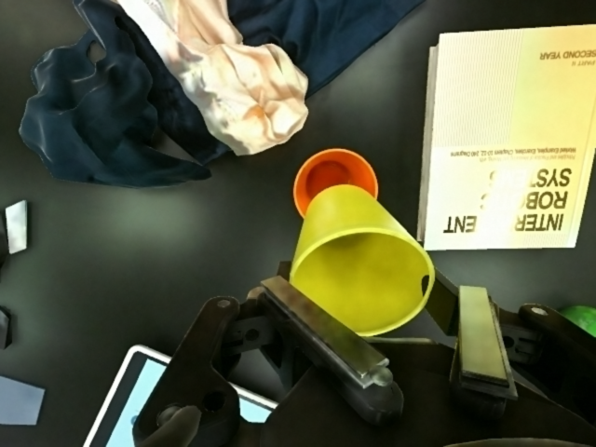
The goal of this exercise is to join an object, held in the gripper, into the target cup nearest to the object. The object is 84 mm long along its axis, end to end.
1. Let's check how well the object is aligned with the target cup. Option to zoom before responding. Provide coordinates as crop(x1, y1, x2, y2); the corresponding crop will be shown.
crop(200, 90, 430, 320)
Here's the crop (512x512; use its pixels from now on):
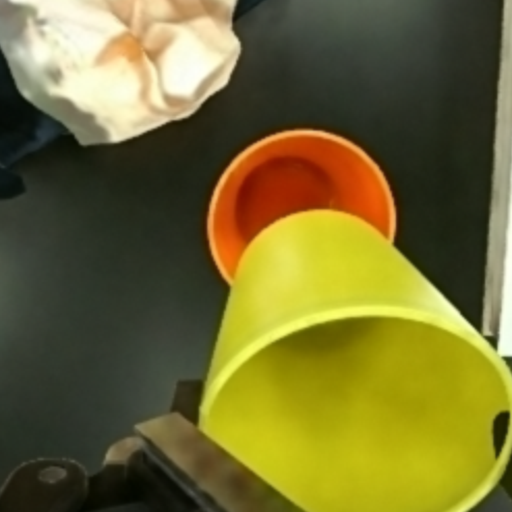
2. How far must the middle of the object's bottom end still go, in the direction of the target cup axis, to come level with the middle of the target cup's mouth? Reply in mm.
Can't tell exactly from nearly end-on: probably 17 to 43 mm. A side view would settle it.
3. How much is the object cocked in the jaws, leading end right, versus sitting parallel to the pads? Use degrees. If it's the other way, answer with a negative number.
0
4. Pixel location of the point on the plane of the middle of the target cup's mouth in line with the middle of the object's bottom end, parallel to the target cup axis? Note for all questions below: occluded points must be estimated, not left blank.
(302, 260)
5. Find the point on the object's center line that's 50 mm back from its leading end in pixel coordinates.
(334, 361)
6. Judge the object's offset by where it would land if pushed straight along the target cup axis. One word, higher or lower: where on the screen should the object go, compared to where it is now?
higher
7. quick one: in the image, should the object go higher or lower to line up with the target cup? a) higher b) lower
a
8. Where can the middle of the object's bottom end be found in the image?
(313, 278)
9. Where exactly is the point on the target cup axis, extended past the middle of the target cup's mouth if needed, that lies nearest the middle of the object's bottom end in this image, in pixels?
(311, 239)
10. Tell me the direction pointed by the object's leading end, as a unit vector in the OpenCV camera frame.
[0.02, -0.50, 0.86]
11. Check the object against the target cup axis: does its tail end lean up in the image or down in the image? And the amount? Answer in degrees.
down, 17°
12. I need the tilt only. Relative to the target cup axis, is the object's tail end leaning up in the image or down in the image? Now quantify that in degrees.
down, 17°
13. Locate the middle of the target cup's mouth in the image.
(301, 226)
